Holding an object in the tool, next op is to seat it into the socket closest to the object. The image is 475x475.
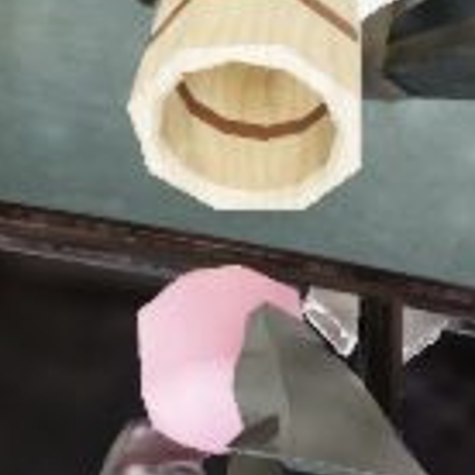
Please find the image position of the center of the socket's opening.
[247, 137]

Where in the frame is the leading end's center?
[218, 300]

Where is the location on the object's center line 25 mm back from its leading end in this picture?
[233, 426]

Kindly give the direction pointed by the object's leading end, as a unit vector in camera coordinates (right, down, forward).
[-0.07, -0.83, 0.55]

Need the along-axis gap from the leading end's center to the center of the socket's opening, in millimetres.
29.4 mm

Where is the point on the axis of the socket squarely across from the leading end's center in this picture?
[227, 260]

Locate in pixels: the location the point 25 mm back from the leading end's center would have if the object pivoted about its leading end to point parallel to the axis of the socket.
[197, 428]

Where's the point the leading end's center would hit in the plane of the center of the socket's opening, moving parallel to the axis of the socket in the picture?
[237, 180]

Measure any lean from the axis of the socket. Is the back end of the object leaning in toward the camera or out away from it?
toward

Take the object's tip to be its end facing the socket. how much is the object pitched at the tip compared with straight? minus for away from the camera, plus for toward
-3°

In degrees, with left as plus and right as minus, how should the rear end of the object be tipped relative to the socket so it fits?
+13°

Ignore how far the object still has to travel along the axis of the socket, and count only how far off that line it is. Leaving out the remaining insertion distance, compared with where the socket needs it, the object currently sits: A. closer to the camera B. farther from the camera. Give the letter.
B

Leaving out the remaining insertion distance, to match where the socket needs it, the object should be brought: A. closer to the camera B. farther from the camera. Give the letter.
A
